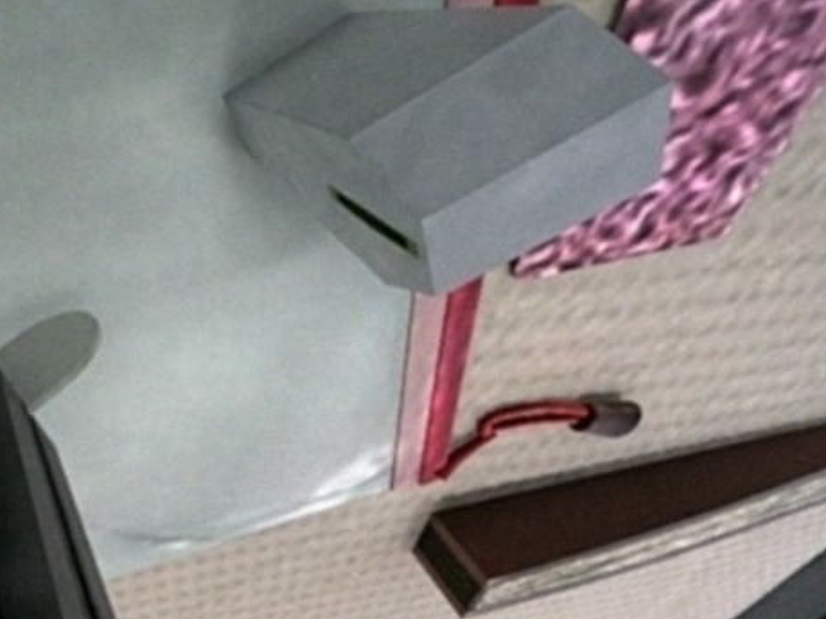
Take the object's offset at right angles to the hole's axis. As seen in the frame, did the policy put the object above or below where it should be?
Above

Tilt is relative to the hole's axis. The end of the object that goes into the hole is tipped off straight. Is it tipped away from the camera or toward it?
away

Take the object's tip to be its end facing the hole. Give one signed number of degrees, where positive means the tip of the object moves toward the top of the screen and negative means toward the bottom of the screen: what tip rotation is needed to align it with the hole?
-8

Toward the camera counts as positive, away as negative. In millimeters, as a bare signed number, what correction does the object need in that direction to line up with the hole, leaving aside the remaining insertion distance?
-5.2

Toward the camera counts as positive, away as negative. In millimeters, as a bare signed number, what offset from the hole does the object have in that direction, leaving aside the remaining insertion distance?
5.2
